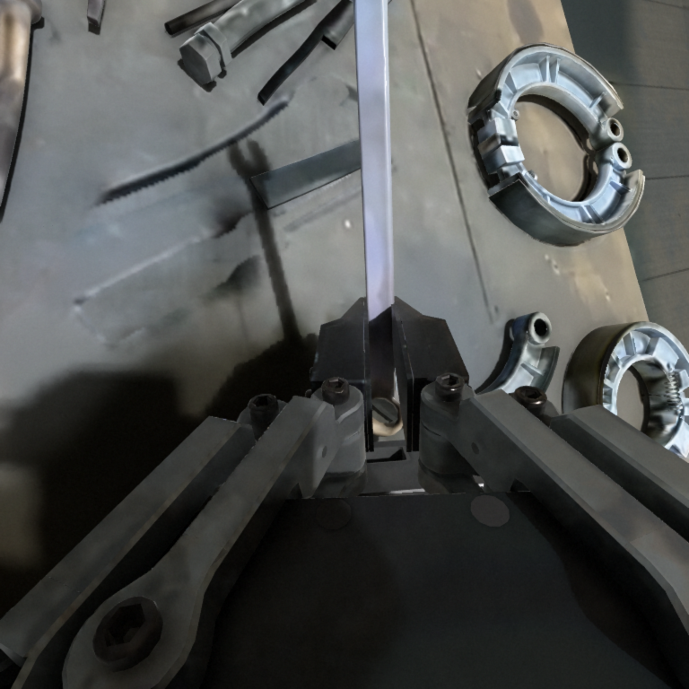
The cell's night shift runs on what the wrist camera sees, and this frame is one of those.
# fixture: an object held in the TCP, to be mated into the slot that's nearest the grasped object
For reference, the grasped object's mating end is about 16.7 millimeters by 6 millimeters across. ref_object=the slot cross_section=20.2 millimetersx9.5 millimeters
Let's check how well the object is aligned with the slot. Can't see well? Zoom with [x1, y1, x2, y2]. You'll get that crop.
[170, 270, 480, 580]
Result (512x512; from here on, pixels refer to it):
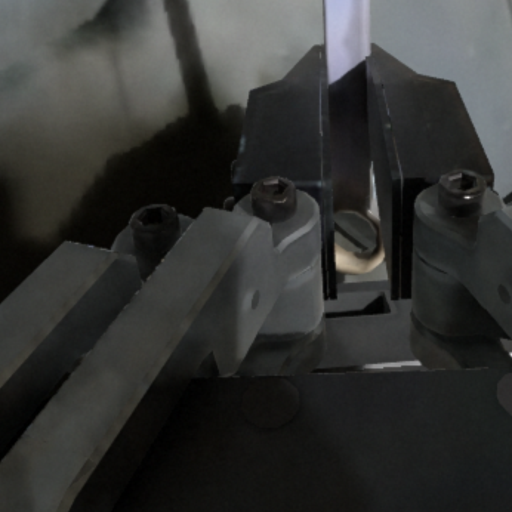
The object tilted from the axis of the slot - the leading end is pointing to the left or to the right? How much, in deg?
0°
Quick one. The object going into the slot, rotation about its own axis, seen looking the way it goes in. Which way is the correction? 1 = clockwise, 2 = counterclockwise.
2
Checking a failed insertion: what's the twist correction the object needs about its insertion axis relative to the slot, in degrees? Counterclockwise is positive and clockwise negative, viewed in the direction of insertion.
21°
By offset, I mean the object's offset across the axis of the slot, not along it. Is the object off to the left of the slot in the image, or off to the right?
It's off to the right.
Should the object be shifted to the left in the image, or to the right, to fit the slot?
It should be shifted to the left.
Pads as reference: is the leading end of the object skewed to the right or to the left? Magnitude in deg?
0°
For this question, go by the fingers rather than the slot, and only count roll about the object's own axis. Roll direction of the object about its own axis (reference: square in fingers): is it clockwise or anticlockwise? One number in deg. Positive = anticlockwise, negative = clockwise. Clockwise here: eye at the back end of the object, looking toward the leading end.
-16
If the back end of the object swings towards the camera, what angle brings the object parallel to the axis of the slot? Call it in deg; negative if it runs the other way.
-1
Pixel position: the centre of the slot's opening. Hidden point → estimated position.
(340, 305)
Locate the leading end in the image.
(351, 268)
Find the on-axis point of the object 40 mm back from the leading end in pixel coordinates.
(346, 82)
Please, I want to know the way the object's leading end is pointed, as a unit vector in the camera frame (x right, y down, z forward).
[0.05, 0.96, 0.28]
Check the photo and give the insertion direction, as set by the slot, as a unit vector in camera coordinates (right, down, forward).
[0.05, 0.96, 0.26]
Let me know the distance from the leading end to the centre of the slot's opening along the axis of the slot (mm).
8.7 mm
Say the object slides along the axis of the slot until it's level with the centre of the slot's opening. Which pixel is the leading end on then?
(352, 305)
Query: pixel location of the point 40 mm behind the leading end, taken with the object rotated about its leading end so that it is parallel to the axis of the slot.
(345, 81)
